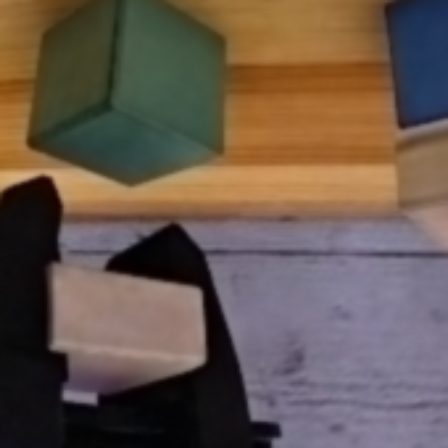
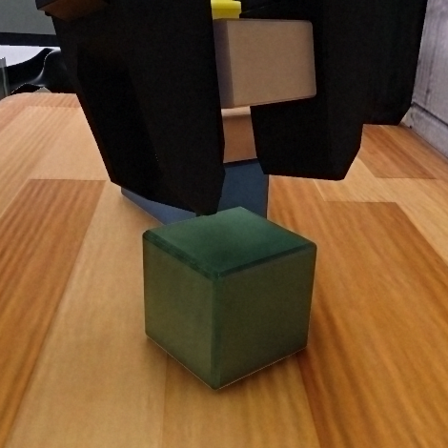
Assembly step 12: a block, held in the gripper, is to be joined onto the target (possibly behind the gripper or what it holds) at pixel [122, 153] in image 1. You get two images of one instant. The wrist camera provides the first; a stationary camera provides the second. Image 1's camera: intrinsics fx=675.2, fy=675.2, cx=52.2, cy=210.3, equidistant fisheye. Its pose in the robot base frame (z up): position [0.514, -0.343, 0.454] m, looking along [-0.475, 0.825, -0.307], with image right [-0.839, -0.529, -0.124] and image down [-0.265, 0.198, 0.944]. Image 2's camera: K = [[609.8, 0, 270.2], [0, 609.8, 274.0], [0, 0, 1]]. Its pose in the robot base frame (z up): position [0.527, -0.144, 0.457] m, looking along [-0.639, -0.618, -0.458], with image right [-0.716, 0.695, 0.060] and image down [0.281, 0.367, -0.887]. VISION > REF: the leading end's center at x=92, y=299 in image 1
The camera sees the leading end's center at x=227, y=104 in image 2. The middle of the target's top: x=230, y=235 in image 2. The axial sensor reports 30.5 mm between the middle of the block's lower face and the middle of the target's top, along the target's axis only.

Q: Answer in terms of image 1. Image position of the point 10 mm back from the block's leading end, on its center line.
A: x=93, y=351

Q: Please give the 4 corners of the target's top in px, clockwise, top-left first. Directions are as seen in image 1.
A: x=21, y=148, x=111, y=104, x=226, y=159, x=130, y=190

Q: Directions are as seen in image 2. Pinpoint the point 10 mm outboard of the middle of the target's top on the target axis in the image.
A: x=231, y=195

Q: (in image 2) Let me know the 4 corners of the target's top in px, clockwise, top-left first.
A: x=139, y=229, x=240, y=203, x=320, y=242, x=216, y=277

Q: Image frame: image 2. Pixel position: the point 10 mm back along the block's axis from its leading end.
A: x=222, y=52

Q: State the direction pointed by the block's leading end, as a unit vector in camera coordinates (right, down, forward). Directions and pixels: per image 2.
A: [0.07, 0.95, 0.31]

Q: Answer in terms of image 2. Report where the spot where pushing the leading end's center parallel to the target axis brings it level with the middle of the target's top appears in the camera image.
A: x=223, y=240

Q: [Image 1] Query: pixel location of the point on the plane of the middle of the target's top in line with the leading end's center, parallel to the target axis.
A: x=108, y=150

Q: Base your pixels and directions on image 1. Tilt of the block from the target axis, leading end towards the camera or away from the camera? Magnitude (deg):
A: Away, 9 degrees

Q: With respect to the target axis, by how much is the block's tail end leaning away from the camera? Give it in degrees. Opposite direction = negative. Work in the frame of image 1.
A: -9

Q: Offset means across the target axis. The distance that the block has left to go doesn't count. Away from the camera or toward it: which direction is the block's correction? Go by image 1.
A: Away from the camera.

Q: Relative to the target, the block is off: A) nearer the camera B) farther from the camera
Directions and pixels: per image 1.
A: A

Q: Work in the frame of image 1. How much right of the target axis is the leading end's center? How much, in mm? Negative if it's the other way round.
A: -2.9

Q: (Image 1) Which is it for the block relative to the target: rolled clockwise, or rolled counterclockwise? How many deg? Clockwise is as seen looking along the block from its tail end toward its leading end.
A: Counterclockwise, 11 degrees

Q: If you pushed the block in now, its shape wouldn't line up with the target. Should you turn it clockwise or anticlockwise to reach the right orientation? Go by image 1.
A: Turn it clockwise.

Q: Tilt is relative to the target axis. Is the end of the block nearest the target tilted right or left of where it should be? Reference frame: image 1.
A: left

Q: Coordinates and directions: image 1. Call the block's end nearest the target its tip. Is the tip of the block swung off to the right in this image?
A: No.

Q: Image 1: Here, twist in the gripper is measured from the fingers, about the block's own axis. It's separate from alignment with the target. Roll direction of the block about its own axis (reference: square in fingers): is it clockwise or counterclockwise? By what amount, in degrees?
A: Counterclockwise, 9 degrees

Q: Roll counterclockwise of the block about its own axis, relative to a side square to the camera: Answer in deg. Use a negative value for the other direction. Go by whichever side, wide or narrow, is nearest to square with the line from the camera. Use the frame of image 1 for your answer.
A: -28

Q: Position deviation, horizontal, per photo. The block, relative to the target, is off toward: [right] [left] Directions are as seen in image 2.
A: Left

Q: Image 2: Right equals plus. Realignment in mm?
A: 1.4 mm
